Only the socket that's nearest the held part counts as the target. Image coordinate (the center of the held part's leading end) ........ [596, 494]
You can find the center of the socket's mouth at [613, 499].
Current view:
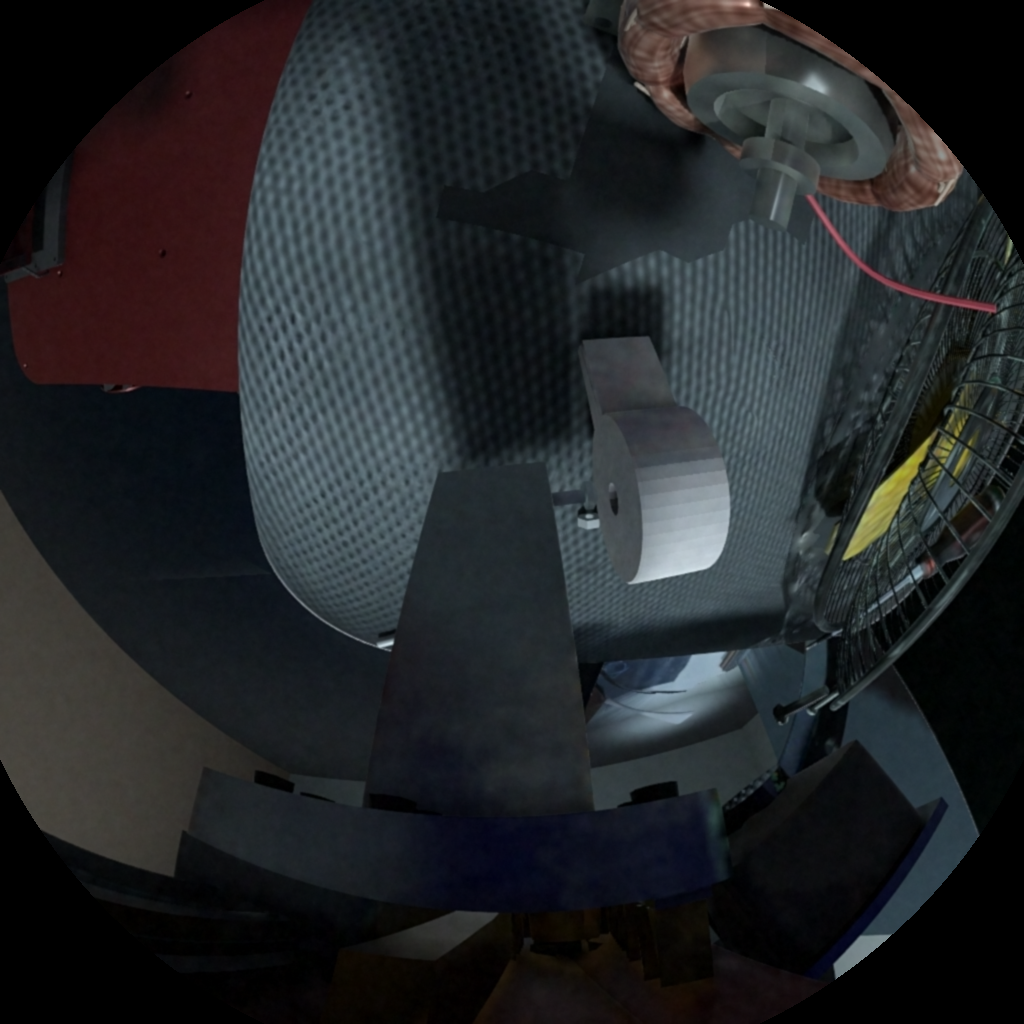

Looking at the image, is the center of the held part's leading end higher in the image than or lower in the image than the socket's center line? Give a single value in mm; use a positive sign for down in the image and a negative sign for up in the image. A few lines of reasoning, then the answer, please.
Leading end at [596, 494], socket at [613, 499]
Gap along the axis ≈ 4.7 mm
Pushed straight in, it lands at [615, 491]
Its miss has a component of 7.5 px up in the image
Scale that way ≈ 4.31 px/mm
Offset = 7.5 / 4.31 = 1.7 mm
Final answer: -1.7
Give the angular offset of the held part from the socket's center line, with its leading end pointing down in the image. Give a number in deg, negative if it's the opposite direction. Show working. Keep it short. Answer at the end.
Leading end at [596, 494]
10 mm back along its center line: [552, 499]
If it were straight, that would be at [552, 500]
The difference has a component of 1.0 px up in the image
At about 4.46 px/mm, that's 1.0 / 4.46 = 0.2 mm
Its tail end leans asin(0.2 / 10) = 1° that way, so its leading end points down in the image
Final answer: 1
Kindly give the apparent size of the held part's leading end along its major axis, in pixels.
28 px
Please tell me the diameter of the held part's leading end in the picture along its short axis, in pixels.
6 px
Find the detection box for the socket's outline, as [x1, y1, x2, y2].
[608, 482, 618, 515]
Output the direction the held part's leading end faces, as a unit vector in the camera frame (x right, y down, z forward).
[0.99, -0.12, -0.01]
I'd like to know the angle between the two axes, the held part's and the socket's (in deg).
1°
